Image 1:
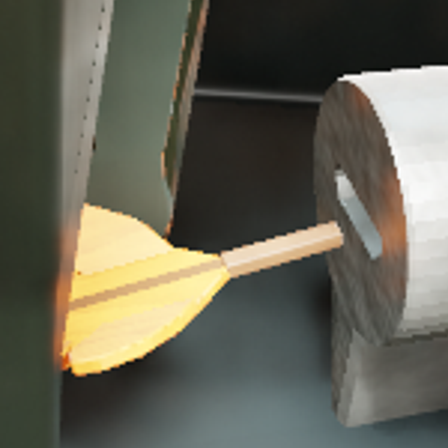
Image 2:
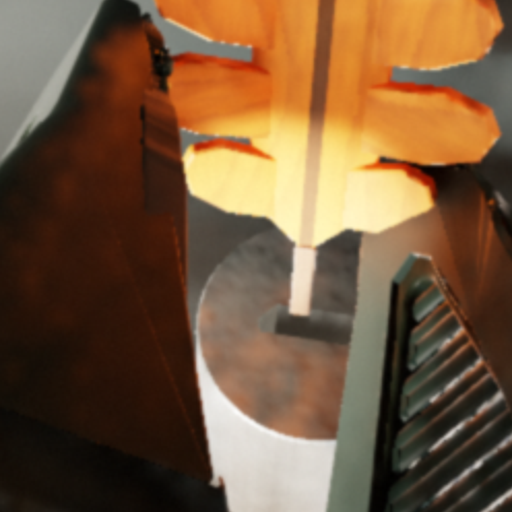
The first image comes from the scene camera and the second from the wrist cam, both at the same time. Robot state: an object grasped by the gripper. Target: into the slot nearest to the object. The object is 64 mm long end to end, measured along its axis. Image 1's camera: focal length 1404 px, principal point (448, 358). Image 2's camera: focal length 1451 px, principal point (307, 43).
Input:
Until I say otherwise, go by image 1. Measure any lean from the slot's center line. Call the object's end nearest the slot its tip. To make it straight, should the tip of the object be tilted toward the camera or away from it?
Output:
The tip should be tilted 5° away from the camera.

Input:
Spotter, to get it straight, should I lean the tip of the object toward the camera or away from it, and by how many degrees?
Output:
Away from the camera, 5°

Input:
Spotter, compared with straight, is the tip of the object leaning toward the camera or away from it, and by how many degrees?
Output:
Toward the camera, 5°

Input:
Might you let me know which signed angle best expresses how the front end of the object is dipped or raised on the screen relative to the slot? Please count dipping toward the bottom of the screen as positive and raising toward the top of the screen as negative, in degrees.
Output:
-7°

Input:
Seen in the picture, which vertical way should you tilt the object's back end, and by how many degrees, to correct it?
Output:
Up, 7°

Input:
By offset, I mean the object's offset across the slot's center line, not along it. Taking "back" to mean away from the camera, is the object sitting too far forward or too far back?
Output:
too far forward

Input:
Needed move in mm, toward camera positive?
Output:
-2 mm

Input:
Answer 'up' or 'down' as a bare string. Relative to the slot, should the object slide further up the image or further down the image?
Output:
up

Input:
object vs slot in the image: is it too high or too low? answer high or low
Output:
low
